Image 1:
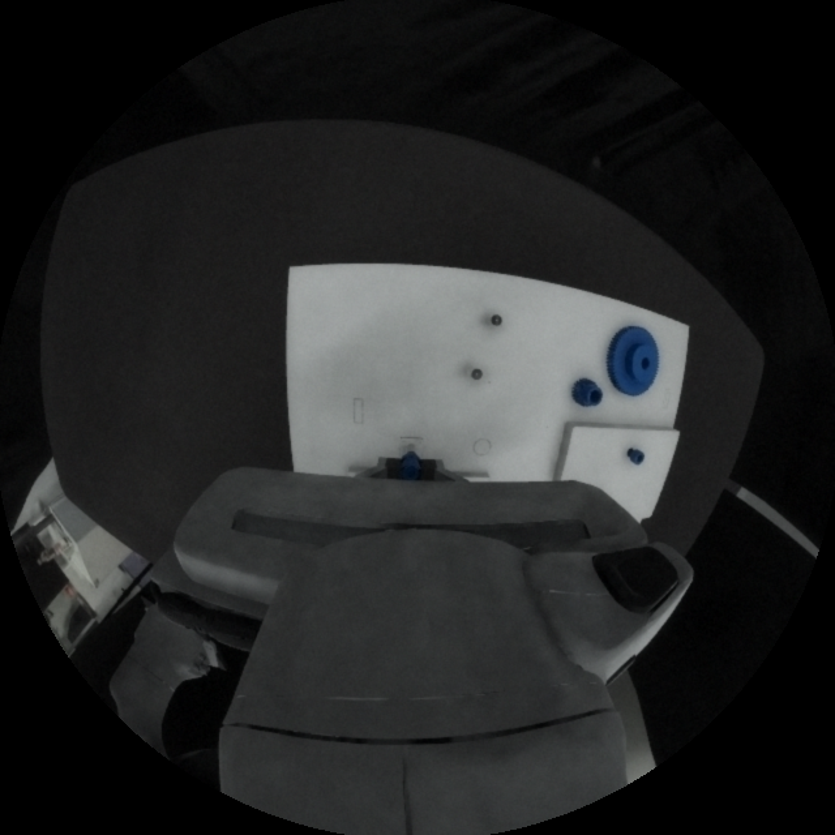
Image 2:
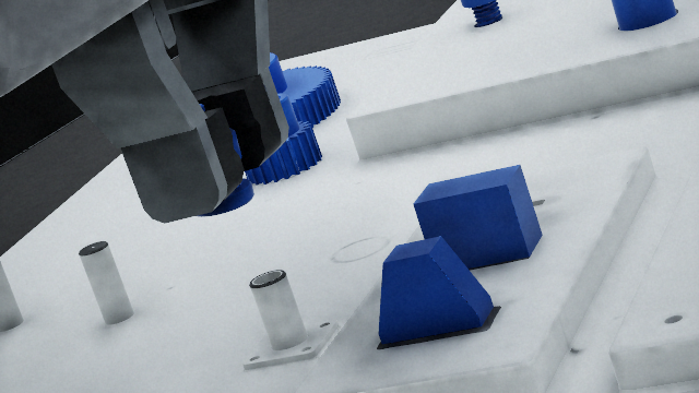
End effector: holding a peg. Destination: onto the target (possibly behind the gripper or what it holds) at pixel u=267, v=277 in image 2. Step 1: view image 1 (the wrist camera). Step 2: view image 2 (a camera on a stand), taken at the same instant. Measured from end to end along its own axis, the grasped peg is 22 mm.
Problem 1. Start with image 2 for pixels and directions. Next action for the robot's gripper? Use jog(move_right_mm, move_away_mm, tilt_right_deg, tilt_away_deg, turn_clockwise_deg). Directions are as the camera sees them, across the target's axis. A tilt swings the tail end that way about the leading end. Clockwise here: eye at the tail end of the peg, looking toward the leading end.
jog(3.8, -1.1, -4, 1, 0)
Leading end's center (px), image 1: [410, 462]
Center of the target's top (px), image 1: [411, 456]
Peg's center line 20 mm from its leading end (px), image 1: [410, 478]
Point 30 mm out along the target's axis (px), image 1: [411, 475]
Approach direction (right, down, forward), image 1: [-0.02, -0.28, 0.96]
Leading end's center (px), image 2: [221, 204]
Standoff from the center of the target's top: 18.4 mm
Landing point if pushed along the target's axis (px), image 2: [249, 282]
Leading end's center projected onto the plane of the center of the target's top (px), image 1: [410, 451]
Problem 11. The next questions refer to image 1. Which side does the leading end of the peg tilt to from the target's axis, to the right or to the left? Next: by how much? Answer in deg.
Left, 1°
